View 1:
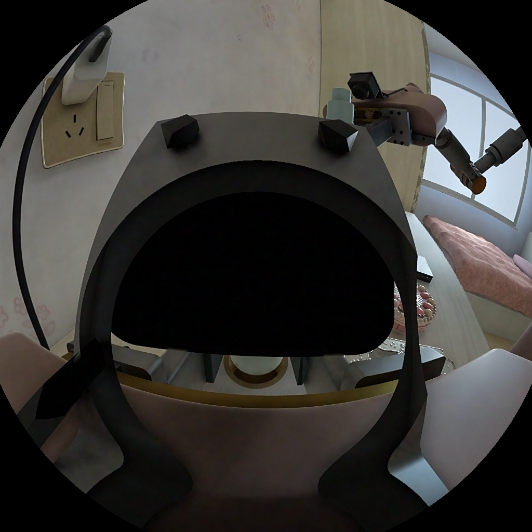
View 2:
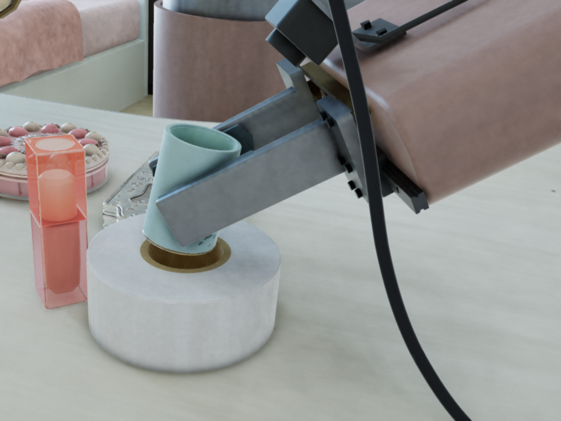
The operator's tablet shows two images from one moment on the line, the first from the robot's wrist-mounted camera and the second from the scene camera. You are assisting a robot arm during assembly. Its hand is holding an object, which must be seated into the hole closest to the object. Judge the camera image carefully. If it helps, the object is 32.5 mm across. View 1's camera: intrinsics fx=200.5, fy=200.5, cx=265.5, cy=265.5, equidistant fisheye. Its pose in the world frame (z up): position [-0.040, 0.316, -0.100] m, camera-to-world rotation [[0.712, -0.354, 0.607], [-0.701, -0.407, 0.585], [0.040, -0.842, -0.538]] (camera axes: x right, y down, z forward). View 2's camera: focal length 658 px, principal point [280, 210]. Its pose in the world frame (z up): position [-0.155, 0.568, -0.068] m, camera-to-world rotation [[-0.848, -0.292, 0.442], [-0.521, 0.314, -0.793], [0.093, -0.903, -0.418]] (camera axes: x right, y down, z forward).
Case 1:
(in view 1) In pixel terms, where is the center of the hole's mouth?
[255, 359]
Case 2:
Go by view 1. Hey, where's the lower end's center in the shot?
[256, 350]
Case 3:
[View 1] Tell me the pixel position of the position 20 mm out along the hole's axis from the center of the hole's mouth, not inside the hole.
[255, 341]
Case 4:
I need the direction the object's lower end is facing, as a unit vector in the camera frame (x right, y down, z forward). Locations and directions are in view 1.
[-0.05, 0.73, 0.69]
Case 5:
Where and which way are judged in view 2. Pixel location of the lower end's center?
[179, 238]
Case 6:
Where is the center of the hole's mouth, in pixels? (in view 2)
[186, 250]
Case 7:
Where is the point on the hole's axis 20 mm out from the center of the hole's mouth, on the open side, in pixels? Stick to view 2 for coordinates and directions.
[187, 209]
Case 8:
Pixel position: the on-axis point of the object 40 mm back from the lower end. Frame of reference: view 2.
[199, 154]
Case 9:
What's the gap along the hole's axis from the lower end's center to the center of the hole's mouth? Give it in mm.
5.8 mm
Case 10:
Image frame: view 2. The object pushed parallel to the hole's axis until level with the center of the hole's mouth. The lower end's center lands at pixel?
[178, 249]
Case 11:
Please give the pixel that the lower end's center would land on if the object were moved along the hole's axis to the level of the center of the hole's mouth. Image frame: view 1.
[256, 355]
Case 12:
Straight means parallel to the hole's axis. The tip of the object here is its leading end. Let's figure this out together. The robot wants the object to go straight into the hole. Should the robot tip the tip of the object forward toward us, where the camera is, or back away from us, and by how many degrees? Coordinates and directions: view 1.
Forward toward us, 11 degrees.
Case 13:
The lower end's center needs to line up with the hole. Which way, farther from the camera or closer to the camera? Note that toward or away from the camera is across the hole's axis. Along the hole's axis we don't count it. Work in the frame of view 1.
closer
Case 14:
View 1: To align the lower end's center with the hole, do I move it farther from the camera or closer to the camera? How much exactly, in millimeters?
closer, 3.2 mm
